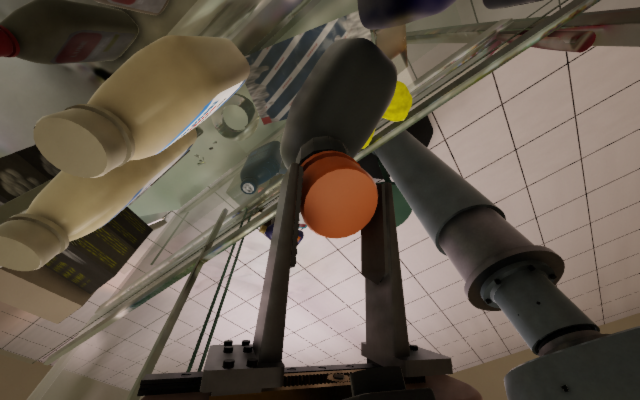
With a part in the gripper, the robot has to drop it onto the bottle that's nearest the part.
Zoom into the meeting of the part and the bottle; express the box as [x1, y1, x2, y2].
[270, 130, 380, 240]
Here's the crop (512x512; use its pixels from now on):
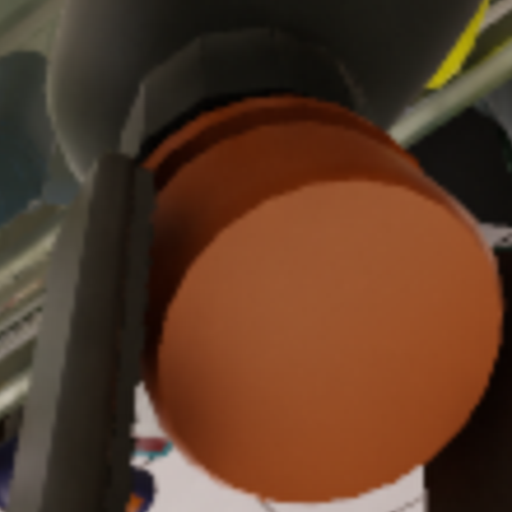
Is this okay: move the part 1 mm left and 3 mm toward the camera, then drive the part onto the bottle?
Not yet. Swing the part's back end 11° left and 7° away from the camera, pivoting on its leading end. Then make that move, and guide it straight on.
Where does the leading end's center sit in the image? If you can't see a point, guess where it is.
(272, 264)
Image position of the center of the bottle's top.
(259, 225)
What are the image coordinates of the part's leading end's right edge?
(432, 227)
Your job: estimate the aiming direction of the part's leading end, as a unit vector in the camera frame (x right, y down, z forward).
[-0.22, -0.40, 0.89]
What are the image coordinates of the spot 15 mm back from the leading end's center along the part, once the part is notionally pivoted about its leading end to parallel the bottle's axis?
(282, 324)
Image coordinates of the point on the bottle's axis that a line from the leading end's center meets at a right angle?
(261, 244)
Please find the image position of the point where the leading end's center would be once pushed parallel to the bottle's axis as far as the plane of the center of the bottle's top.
(269, 245)
